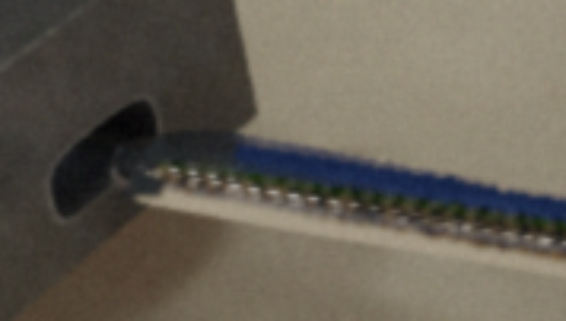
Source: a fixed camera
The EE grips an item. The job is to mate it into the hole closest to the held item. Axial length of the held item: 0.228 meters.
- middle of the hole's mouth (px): (104, 155)
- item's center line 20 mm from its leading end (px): (287, 185)
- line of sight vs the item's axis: 60 deg
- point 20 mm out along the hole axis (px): (259, 166)
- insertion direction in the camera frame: [-0.75, -0.05, 0.67]
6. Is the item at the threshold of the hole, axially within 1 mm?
yes
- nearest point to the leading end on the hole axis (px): (108, 156)
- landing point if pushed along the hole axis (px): (125, 154)
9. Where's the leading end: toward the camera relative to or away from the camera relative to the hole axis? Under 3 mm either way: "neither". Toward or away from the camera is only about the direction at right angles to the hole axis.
away
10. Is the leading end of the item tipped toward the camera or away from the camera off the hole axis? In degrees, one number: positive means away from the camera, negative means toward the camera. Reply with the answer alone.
-4
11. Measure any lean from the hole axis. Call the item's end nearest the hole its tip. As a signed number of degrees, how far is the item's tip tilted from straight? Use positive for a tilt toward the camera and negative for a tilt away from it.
+4°
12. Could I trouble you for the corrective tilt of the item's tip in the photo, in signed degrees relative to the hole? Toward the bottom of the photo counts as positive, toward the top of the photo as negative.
+6°
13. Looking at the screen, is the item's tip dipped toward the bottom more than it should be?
No
